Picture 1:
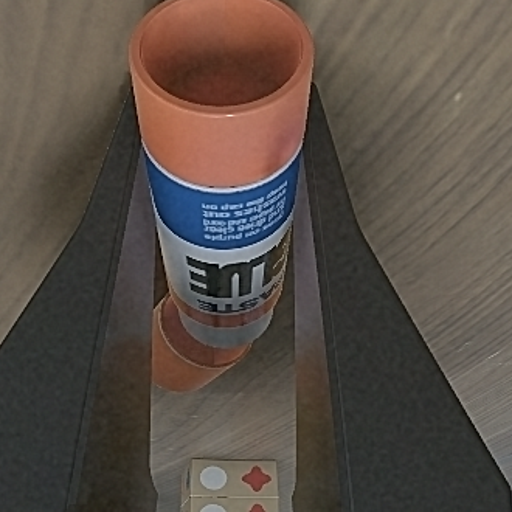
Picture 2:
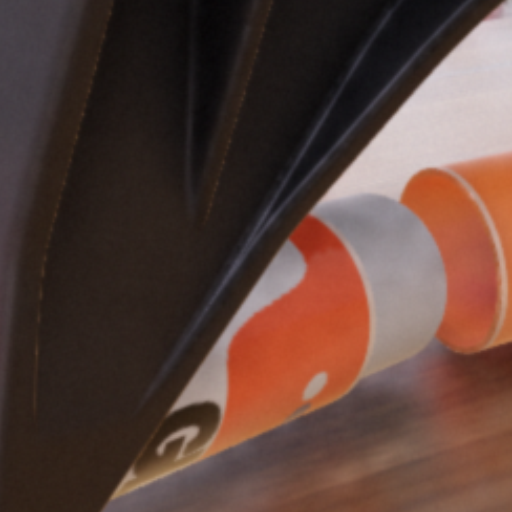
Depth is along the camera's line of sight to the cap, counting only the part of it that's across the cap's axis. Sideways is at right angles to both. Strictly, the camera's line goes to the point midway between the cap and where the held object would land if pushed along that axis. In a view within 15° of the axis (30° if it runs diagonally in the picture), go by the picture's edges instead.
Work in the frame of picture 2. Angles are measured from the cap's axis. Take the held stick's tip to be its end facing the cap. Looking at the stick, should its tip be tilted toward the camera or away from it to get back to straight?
toward
